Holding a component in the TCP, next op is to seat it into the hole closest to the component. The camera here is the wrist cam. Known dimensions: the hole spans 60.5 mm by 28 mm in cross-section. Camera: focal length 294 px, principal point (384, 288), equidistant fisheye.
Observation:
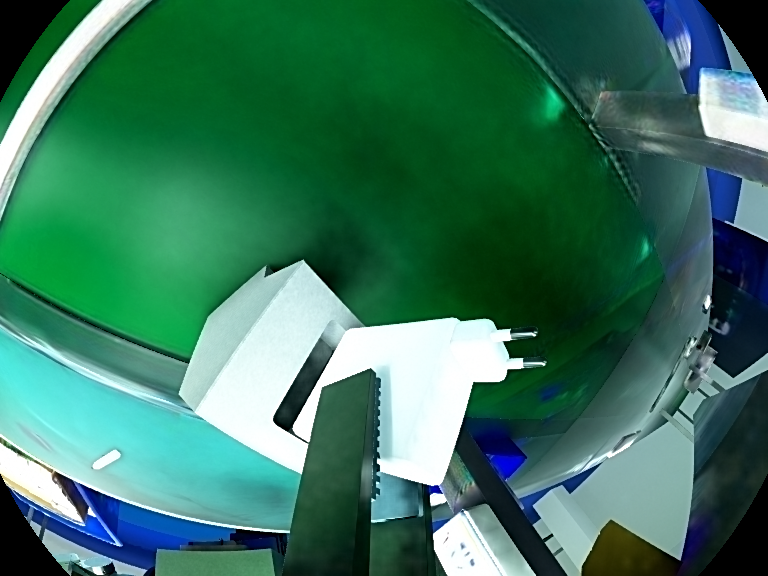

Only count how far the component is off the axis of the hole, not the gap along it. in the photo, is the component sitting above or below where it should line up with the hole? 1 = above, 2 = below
2
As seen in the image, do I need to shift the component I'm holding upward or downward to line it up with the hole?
upward
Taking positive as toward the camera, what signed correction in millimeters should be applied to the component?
+5.5 mm
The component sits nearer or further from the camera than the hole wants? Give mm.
Further, 5.5 mm.
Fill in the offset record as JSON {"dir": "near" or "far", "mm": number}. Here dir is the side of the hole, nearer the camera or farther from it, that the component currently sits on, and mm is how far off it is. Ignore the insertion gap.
{"dir": "far", "mm": 5.5}
